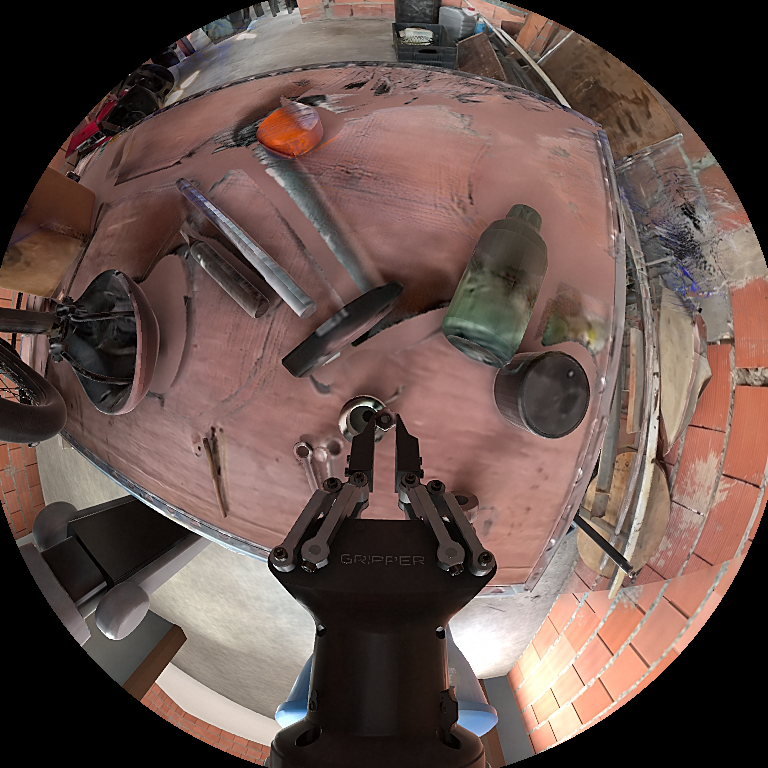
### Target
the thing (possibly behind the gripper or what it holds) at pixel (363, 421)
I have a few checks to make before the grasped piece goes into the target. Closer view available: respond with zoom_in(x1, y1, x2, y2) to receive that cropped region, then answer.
zoom_in(350, 360, 470, 480)
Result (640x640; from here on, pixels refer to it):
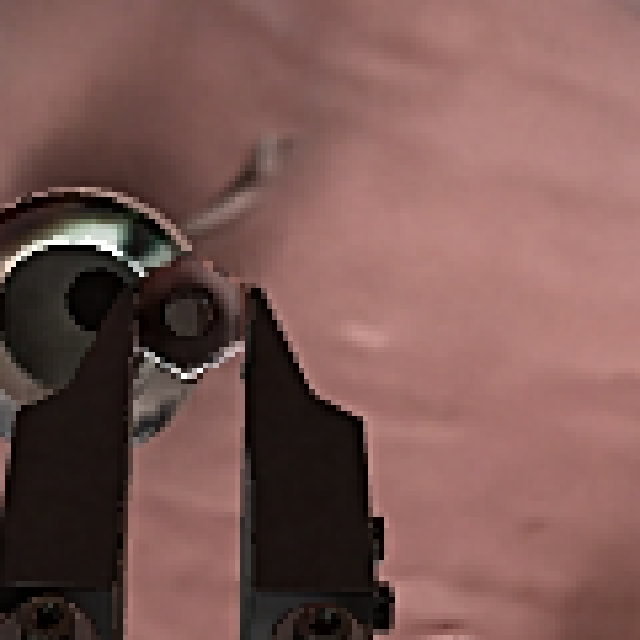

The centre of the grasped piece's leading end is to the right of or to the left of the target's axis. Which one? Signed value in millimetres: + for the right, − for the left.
16.0

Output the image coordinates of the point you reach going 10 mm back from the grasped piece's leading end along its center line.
(188,311)

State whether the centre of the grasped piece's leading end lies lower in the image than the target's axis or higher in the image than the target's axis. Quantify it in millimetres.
2.5 mm higher

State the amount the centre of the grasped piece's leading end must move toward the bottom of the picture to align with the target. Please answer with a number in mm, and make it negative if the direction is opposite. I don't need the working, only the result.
2.5

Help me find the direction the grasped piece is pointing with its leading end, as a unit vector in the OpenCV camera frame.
[0.00, 0.24, 0.97]

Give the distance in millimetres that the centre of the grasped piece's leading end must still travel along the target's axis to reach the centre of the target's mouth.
Can't tell exactly from nearly end-on: roughly 0 to 15 mm. A side view would help.

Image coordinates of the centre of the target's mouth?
(72,330)

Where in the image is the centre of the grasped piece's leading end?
(188,320)

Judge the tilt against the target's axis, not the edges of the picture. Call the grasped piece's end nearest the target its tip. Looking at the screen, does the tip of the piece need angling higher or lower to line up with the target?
Higher

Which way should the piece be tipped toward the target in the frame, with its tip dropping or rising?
rising

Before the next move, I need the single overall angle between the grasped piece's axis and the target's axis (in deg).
16
